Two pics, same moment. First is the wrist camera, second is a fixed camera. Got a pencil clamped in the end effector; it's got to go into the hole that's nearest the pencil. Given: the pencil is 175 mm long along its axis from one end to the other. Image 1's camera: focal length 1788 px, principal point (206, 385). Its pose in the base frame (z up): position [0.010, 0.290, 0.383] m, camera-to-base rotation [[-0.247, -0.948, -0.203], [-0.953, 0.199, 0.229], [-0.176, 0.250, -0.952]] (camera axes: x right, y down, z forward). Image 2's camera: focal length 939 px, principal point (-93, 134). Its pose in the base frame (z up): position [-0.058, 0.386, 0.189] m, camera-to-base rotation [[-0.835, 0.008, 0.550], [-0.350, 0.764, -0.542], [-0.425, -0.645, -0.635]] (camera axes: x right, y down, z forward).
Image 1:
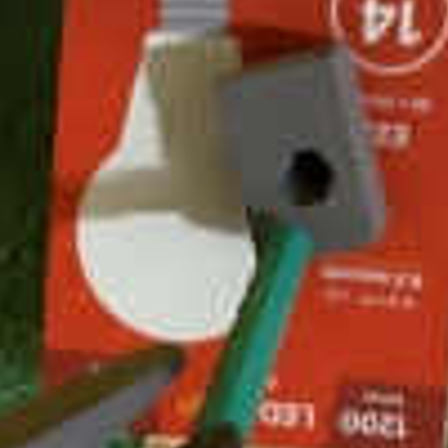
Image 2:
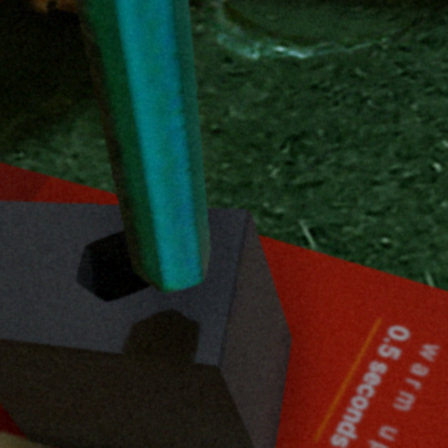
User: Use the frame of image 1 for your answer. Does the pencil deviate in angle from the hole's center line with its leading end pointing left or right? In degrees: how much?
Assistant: 0 degrees

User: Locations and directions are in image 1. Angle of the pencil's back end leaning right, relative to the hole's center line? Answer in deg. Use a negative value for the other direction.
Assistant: 0

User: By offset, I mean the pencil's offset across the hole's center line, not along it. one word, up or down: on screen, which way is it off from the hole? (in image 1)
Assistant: down

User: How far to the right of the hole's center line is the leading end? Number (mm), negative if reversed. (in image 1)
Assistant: -1.5

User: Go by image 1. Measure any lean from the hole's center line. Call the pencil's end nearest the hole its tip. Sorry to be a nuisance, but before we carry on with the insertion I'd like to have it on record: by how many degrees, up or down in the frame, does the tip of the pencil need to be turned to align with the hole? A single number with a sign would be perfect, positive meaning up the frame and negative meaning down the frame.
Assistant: -10°

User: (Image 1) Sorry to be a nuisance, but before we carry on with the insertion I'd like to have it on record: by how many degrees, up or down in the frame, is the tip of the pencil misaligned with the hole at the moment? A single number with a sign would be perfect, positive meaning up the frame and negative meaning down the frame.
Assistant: +10°
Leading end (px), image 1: (288, 245)
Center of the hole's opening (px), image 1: (304, 178)
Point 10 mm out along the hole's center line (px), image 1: (296, 187)
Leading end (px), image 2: (172, 262)
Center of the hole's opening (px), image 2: (116, 265)
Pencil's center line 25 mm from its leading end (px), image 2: (147, 100)
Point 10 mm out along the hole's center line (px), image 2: (89, 211)
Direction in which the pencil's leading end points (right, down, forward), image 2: [0.29, 0.61, 0.74]
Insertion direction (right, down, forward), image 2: [0.42, 0.65, 0.64]
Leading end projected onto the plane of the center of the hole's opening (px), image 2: (189, 302)
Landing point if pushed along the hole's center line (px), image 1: (294, 237)
